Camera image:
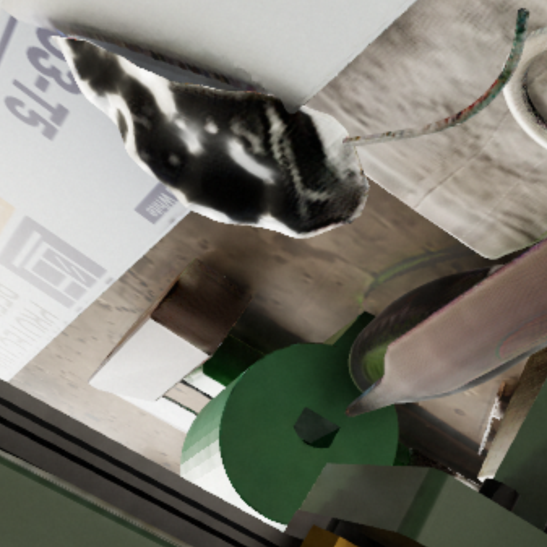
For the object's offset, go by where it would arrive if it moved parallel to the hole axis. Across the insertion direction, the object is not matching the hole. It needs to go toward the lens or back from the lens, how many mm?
Toward the lens, 4.7 mm.

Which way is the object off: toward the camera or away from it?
Away from the camera, 4.7 mm.

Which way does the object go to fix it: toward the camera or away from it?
Toward the camera, 4.7 mm.

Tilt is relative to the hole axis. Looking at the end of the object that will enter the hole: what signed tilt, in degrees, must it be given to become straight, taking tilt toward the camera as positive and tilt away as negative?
-1.9°

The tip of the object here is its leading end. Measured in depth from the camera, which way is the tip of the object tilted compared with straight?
Toward the camera
